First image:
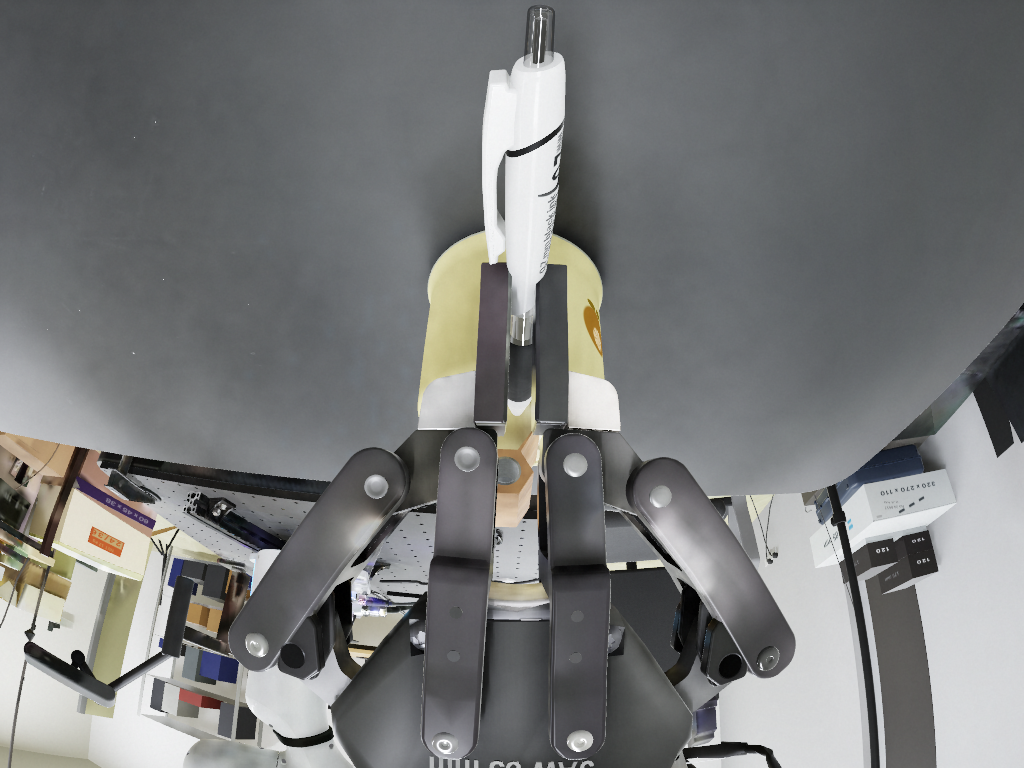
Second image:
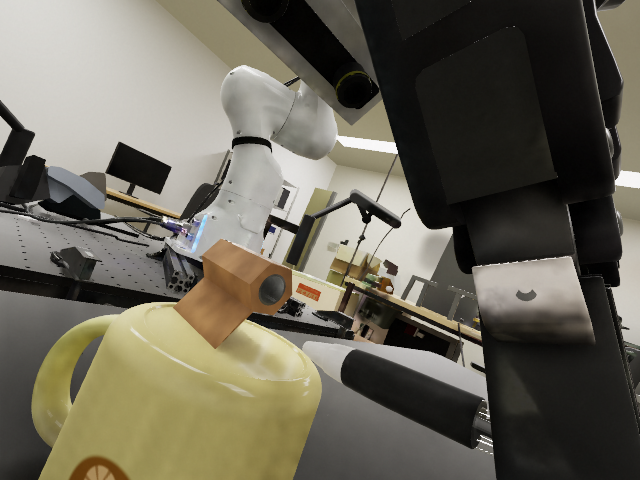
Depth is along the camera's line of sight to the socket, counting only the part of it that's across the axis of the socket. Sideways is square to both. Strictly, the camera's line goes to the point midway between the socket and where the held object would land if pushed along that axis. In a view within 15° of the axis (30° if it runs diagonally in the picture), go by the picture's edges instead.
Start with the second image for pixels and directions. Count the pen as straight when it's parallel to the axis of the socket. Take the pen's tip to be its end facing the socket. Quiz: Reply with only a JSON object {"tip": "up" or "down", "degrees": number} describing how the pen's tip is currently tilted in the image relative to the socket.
{"tip": "down", "degrees": 8}
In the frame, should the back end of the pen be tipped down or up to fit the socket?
down
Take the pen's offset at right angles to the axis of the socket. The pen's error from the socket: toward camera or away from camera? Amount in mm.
Toward camera, 1.0 mm.
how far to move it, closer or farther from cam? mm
farther, 1.0 mm
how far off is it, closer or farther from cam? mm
closer, 1.0 mm
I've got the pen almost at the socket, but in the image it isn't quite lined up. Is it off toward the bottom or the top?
bottom
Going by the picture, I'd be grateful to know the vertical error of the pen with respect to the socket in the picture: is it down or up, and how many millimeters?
Down, 10.4 mm
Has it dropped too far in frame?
Yes
